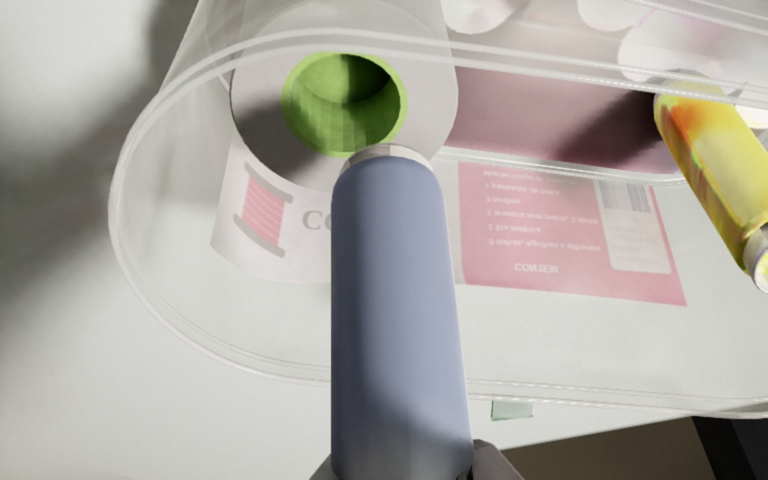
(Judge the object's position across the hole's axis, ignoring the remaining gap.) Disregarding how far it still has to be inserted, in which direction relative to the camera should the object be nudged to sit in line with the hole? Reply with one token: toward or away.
away

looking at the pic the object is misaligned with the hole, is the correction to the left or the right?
to the left

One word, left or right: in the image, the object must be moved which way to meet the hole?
left

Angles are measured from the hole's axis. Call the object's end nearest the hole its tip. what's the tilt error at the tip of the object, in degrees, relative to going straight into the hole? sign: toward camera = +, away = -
+8°

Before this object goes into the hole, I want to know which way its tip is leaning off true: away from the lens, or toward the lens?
Toward the lens
